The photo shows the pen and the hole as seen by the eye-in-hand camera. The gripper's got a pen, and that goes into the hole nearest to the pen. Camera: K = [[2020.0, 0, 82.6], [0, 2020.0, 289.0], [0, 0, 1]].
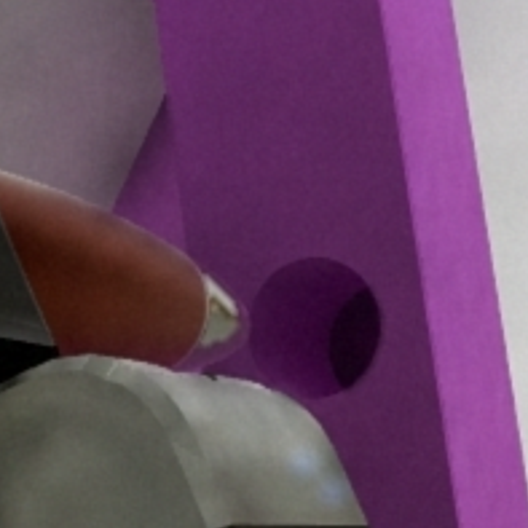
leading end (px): (231, 328)
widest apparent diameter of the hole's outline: 142 px
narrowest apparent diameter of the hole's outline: 131 px
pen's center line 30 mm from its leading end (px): (60, 284)
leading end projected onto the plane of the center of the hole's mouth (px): (361, 356)
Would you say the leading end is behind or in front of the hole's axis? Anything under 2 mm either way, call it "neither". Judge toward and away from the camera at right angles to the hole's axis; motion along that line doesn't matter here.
in front
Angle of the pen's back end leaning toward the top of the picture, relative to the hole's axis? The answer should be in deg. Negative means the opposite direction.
1
